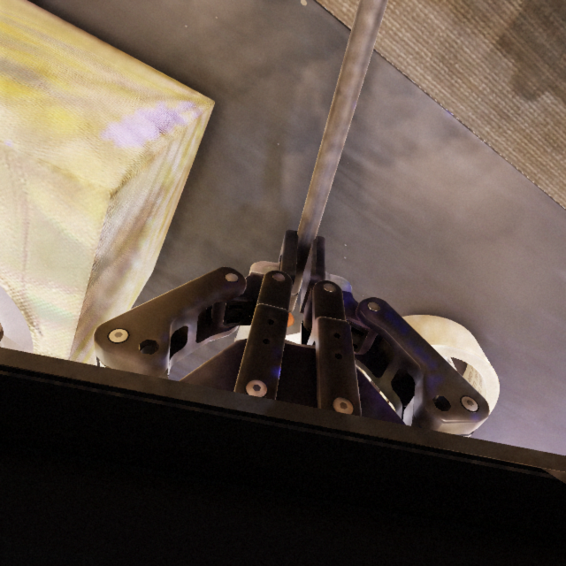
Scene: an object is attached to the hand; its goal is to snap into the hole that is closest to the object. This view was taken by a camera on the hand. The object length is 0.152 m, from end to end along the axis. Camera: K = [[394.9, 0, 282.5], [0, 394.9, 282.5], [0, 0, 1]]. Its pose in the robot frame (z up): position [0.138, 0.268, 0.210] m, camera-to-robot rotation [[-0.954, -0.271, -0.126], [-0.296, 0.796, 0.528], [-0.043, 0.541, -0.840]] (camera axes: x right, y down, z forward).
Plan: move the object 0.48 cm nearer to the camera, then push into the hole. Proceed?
No. Swing the object's tail end 6° to the right and 3° nearer to the camera, pivoting on its leading end. Then make that move, and slide it straight in.
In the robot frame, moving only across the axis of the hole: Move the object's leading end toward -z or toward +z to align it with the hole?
+z
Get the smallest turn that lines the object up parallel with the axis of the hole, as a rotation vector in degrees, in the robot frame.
[-4, -1, -5]
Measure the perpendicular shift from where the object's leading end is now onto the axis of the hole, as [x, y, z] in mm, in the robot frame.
[0.7, 1.0, 4.7]
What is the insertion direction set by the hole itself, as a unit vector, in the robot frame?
[0.00, 0.98, -0.20]
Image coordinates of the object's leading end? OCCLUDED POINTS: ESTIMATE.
(285, 308)
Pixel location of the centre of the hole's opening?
(282, 317)
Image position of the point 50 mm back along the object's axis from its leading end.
(306, 235)
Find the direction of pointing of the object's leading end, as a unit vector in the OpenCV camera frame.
[-0.20, 0.74, 0.64]
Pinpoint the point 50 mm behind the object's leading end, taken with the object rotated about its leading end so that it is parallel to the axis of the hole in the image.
(315, 242)
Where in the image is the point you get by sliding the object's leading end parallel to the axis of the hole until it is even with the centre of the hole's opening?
(284, 311)
